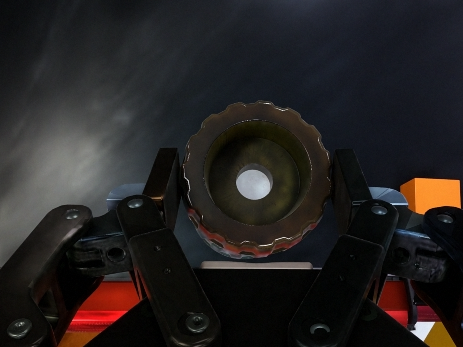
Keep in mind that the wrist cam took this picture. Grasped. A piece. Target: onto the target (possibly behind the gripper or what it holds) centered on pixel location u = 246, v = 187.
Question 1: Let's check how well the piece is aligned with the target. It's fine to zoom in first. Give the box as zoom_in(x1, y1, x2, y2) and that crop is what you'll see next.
zoom_in(140, 110, 340, 310)
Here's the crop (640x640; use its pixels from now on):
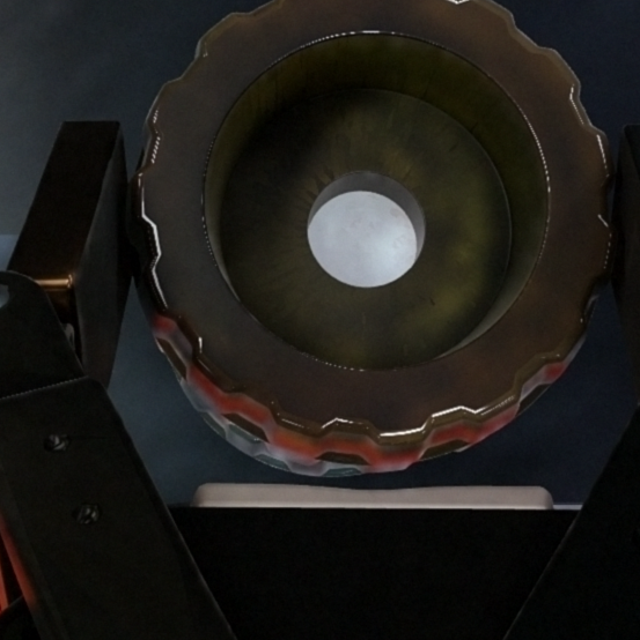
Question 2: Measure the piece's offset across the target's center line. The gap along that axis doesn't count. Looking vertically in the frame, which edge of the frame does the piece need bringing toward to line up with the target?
The top edge
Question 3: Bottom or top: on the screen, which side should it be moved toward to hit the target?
top
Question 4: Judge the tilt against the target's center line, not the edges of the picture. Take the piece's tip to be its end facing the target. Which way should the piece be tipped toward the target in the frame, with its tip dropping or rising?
rising
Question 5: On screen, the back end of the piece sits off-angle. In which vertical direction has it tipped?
Up
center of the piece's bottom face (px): (360, 246)
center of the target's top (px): (340, 246)
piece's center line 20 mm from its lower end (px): (369, 217)
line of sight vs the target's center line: 9°
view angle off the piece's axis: 11°
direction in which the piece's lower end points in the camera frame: [-0.01, 0.21, 0.98]
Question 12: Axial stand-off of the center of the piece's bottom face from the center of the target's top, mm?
Can't tell exactly from nearly end-on: about 0 to 20 mm. A look from the side would settle it.
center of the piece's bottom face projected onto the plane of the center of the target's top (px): (358, 252)
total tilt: 2°
